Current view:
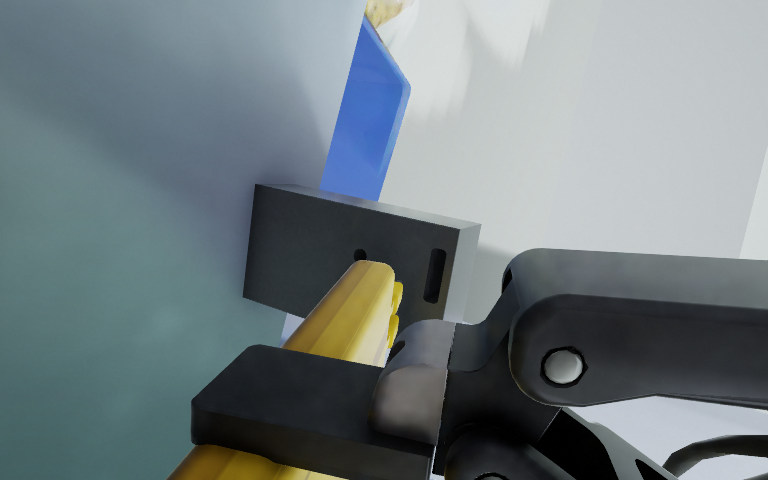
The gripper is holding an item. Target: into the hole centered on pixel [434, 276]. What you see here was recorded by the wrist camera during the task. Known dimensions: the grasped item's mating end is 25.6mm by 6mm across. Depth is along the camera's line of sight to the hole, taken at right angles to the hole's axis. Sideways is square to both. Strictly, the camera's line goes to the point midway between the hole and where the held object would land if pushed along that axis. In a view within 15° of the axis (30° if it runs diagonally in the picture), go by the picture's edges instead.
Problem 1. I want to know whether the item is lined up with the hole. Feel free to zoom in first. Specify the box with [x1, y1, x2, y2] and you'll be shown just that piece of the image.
[220, 160, 470, 410]
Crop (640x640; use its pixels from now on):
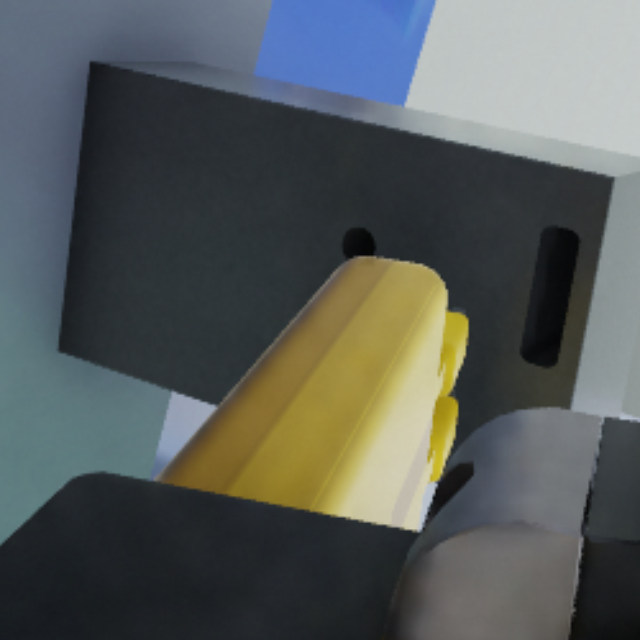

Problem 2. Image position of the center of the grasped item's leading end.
[452, 364]

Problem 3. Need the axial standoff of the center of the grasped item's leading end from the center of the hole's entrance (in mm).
11.5 mm

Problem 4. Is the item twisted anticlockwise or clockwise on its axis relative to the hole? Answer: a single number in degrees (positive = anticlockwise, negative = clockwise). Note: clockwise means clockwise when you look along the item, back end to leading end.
2

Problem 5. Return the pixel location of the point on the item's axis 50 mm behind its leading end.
[405, 476]

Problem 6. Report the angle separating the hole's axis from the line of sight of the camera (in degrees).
22°

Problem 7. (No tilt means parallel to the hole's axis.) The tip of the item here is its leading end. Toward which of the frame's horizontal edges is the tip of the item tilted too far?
Toward the top edge

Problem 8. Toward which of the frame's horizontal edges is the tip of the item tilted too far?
Toward the top edge

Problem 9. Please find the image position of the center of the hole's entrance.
[549, 297]

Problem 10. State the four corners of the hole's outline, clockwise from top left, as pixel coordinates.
[543, 222], [581, 232], [556, 371], [518, 360]

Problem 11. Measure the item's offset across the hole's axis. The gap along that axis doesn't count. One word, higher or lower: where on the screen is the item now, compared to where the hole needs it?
lower

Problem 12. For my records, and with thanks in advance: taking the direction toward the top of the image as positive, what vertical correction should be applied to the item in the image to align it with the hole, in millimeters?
+3.4 mm

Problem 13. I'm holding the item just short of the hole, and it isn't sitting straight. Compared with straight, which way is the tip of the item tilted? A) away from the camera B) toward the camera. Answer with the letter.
A

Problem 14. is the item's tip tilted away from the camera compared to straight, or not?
yes

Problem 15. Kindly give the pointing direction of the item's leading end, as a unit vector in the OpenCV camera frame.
[0.17, -0.21, 0.96]

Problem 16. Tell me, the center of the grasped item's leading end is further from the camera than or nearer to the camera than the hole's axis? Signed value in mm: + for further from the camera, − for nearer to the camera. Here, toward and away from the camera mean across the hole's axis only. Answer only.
19.1

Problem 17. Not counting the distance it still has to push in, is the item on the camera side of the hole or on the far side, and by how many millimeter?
On the far side, 19.1 mm.
